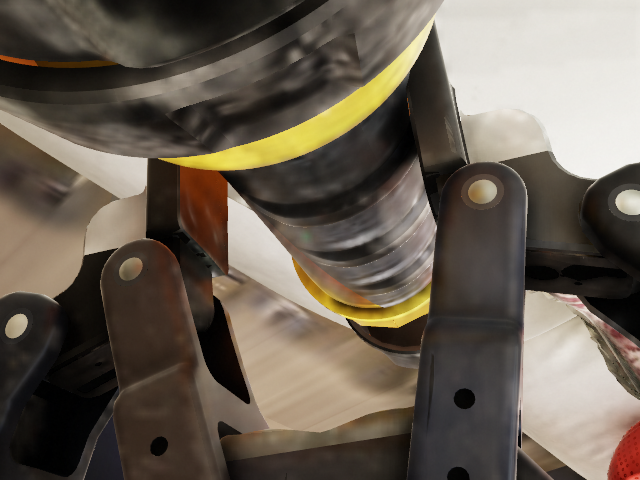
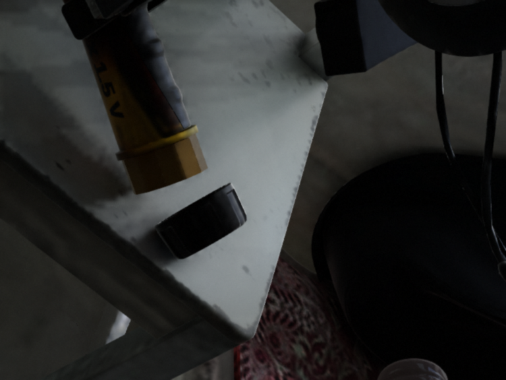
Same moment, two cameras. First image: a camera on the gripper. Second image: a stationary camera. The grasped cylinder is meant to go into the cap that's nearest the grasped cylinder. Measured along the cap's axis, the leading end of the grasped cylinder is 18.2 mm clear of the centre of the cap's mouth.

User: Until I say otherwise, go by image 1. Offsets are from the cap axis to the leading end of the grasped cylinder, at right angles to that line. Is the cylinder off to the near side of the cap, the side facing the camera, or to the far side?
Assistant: far

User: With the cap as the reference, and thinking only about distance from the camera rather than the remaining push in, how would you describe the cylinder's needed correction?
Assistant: Closer to the camera

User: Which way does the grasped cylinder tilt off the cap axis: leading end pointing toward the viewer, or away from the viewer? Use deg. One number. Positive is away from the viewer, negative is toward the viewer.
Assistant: +11.5
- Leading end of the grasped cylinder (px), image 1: [384, 259]
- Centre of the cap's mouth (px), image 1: [410, 282]
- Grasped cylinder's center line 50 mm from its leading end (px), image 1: [357, 207]
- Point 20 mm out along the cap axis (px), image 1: [400, 256]
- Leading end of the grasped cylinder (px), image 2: [170, 180]
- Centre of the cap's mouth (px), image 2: [192, 204]
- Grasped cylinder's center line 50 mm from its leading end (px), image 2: [141, 100]
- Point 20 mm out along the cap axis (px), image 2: [175, 174]
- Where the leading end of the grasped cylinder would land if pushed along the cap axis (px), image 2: [186, 207]
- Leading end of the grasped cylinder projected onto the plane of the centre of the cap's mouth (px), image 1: [395, 282]

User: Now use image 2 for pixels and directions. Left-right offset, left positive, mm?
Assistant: 4 mm
